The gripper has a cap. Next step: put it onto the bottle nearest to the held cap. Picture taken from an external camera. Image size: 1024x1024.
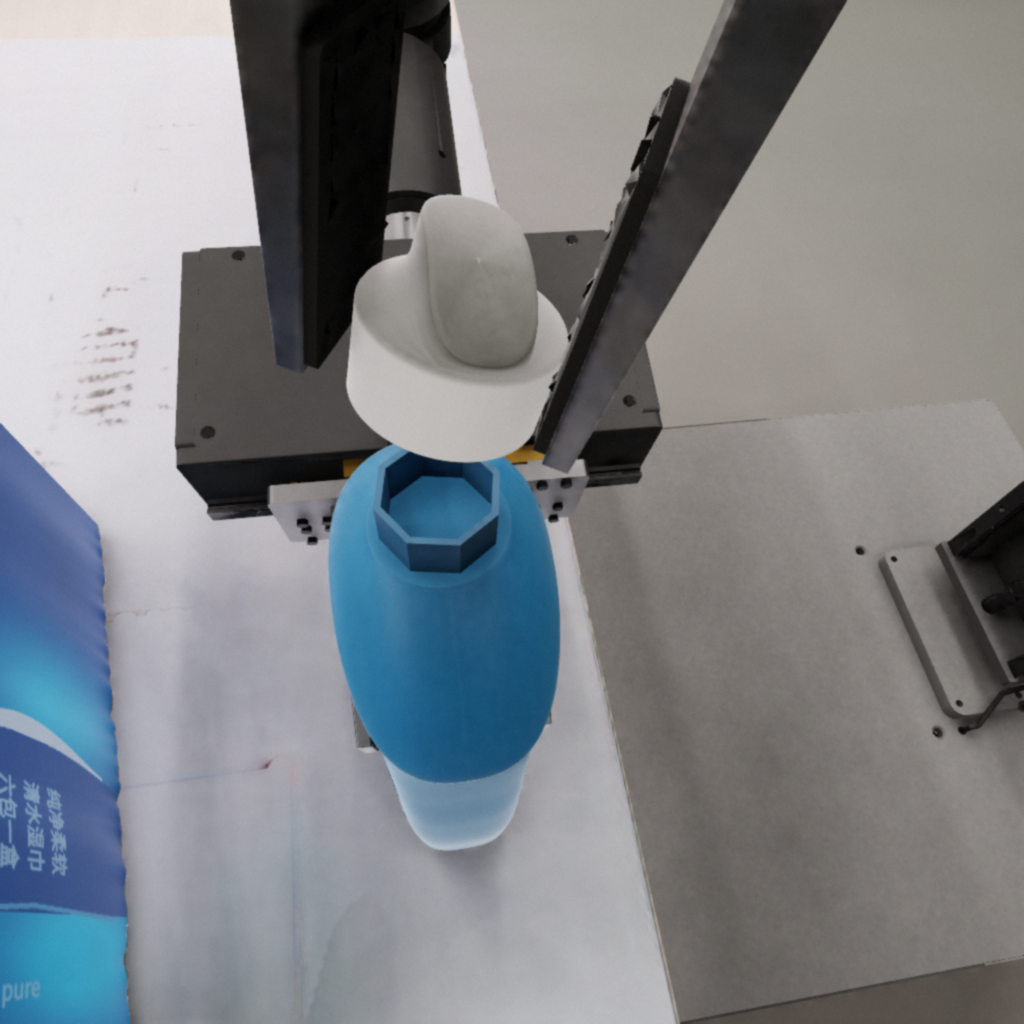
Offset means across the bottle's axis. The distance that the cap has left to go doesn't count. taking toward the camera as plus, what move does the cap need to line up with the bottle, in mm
-1.3 mm

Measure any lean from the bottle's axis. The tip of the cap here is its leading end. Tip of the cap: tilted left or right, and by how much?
Left by 13°

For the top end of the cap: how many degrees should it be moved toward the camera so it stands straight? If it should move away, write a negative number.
+12°

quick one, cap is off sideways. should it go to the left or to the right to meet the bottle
to the left
